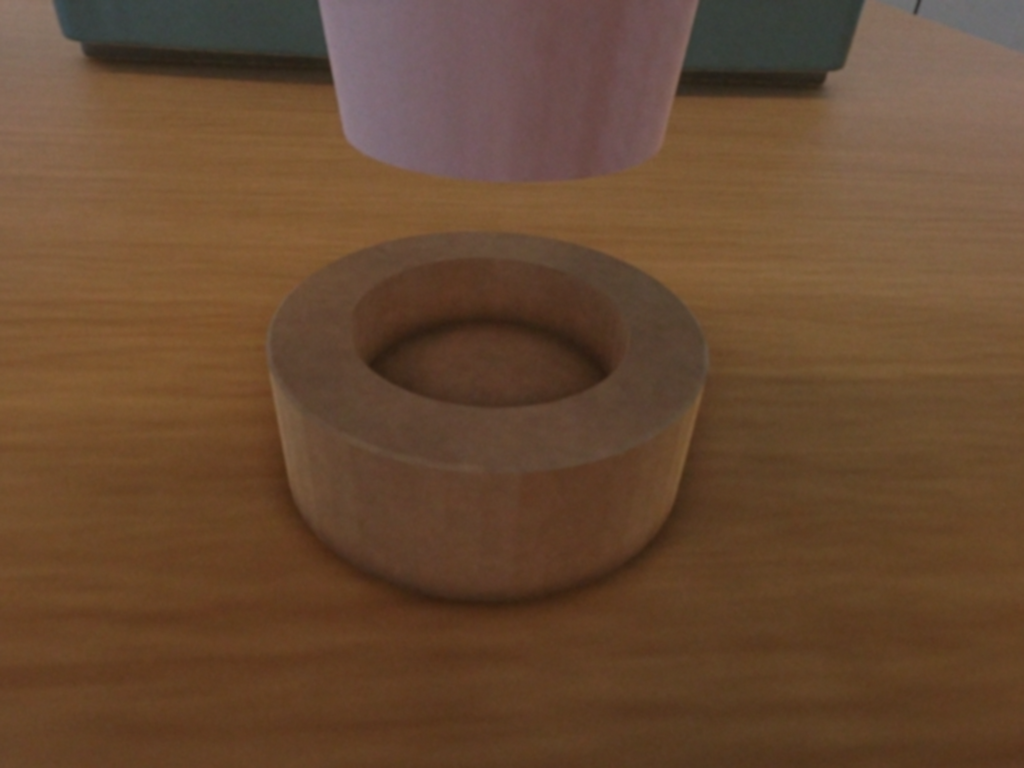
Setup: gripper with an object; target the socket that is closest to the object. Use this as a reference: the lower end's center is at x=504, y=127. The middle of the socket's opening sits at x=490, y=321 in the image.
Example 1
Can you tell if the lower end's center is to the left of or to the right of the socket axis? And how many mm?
0.8 mm right
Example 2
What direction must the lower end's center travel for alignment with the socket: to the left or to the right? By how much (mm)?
0.8 mm left
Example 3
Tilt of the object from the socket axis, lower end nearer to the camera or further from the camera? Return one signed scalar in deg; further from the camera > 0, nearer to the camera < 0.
-1
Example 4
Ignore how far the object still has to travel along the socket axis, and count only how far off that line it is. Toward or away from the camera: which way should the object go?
Away from the camera
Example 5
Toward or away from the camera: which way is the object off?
Toward the camera
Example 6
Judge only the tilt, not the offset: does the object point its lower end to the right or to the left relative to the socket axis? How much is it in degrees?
1° right
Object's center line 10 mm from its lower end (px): x=506, y=50
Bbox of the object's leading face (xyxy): [343, 89, 662, 182]
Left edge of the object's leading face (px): x=345, y=121
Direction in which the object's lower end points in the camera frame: [-0.04, 0.82, 0.57]
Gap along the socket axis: 34.5 mm
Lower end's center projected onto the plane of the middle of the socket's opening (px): x=494, y=334
